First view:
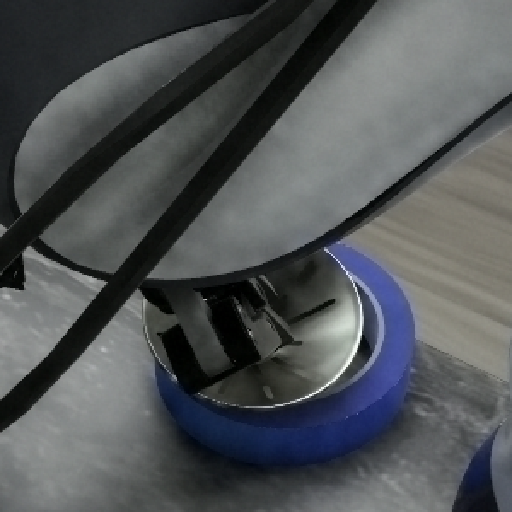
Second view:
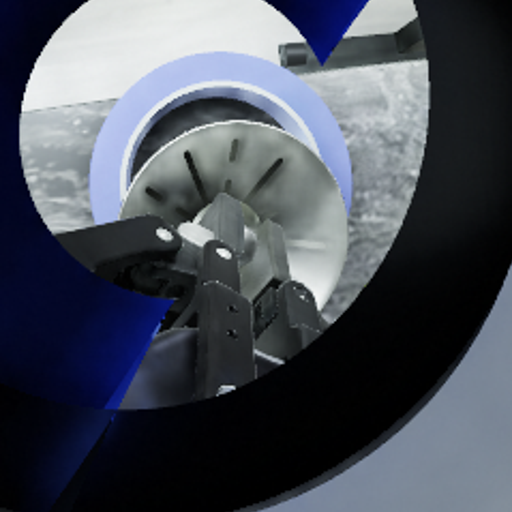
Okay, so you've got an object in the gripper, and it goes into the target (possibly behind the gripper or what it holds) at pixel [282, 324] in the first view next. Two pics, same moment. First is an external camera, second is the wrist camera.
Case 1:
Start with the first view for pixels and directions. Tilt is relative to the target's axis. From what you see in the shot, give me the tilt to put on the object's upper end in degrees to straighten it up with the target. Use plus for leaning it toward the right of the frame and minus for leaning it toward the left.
-4°

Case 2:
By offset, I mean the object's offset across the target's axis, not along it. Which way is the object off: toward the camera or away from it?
Toward the camera, 14.8 mm.

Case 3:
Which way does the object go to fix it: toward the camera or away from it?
Away from the camera, 14.8 mm.

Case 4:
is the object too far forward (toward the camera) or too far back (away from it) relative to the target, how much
too far forward, 14.8 mm

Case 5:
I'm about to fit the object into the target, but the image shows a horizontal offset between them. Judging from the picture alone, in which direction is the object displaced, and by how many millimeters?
Left, 13.1 mm.

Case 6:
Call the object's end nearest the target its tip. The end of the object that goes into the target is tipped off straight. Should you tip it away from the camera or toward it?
toward

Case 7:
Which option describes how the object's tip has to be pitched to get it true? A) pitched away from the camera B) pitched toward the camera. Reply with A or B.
B

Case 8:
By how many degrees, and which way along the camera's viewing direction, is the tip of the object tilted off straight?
9° away from the camera
